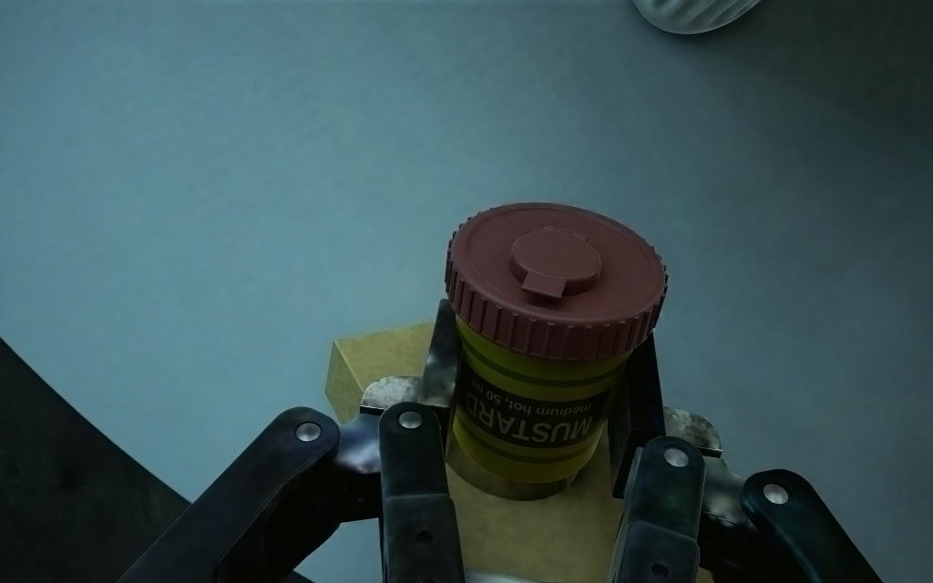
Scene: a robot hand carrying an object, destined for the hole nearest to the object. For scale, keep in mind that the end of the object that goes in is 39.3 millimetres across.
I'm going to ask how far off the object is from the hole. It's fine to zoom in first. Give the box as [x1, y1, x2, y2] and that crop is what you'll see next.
[260, 130, 680, 550]
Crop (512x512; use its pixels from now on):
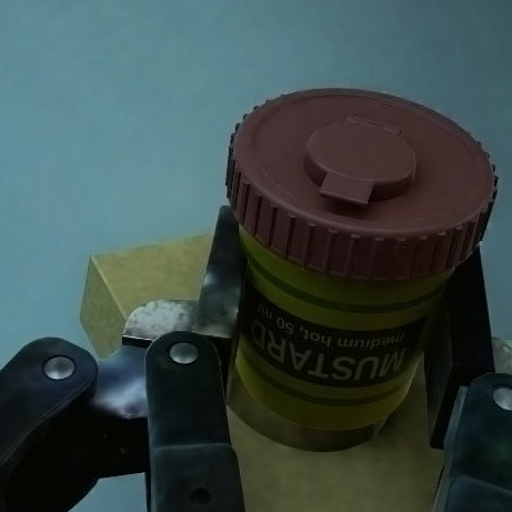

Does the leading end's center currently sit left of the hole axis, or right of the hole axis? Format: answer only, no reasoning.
Right

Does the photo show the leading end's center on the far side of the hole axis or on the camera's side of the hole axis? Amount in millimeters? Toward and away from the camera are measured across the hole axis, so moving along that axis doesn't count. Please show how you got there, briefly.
Leading end at x=322, y=363, hole at x=302, y=373
Gap along the axis ≈ 6.9 mm
Pushed straight in, it lands at x=313, y=384
Its miss has a component of 5.4 px towards the camera
Scale that way ≈ 3.34 px/mm
Offset = 5.4 / 3.34 = 1.6 mm
Answer: 1.6 mm to the camera's side

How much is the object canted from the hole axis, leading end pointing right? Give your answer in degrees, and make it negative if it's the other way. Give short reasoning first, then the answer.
Leading end at x=322, y=363
50 mm back along its center line: x=360, y=172
If it were straight, that would be at x=396, y=183
The difference has a component of 37.5 px left
At about 5.5 px/mm, that's 37.5 / 5.5 = 6.8 mm
Its rear end leans asin(6.8 / 50) = 8° that way, so its leading end points right
Answer: +8

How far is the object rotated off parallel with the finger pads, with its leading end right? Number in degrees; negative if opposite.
0
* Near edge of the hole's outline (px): x=274, y=441
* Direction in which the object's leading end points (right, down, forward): [-0.10, 0.80, 0.59]
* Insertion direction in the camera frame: [-0.23, 0.76, 0.61]
